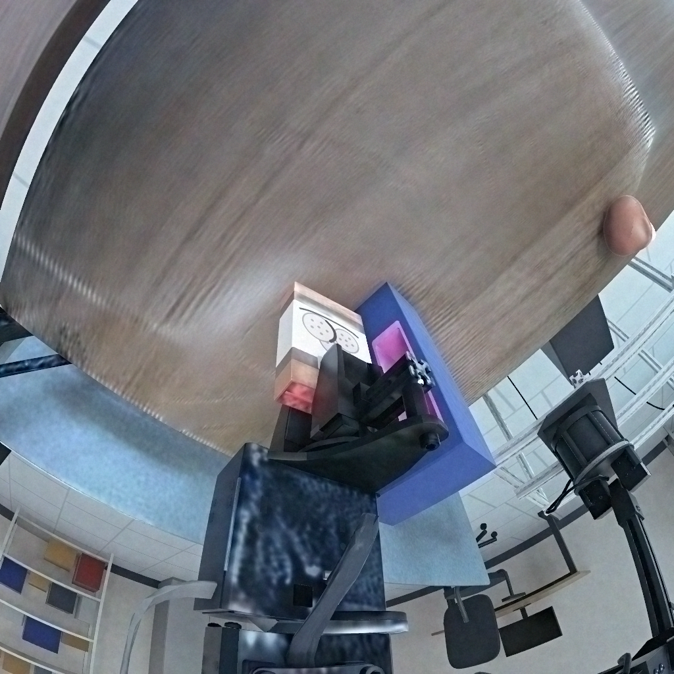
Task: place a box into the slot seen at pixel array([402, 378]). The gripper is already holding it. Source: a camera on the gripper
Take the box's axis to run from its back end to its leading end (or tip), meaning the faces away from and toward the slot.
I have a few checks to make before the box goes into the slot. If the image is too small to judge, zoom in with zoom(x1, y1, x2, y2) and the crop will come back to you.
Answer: zoom(230, 270, 500, 540)
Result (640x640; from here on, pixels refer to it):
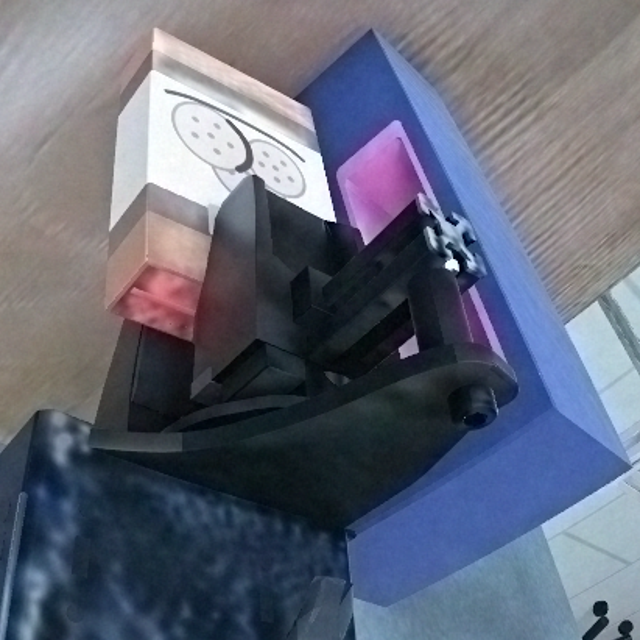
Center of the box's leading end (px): [312, 228]
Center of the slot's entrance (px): [408, 258]
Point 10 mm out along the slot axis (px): [380, 235]
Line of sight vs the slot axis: 51 deg
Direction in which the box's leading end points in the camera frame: [0.82, 0.39, 0.42]
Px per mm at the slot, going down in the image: 4.5
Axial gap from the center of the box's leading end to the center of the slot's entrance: 15.2 mm
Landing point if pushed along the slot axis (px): [355, 261]

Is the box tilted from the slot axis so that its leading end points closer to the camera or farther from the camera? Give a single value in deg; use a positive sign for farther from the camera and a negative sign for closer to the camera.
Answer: -1

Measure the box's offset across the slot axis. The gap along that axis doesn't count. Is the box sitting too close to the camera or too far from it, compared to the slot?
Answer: Too far

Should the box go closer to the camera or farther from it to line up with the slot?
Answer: Closer

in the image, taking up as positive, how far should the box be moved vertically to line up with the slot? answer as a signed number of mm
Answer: +7.9 mm

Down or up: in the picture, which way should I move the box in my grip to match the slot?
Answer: up

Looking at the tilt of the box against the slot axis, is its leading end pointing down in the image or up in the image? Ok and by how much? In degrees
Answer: Up, 11 deg

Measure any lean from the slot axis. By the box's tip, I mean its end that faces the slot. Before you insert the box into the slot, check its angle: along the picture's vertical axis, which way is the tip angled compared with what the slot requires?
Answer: Up

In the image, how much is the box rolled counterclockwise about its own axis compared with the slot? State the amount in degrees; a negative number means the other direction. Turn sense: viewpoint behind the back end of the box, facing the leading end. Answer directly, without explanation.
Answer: -5

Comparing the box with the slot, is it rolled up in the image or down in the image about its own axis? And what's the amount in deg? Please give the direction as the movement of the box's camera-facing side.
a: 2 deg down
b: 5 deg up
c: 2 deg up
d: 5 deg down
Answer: d
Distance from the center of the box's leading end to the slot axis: 16.8 mm
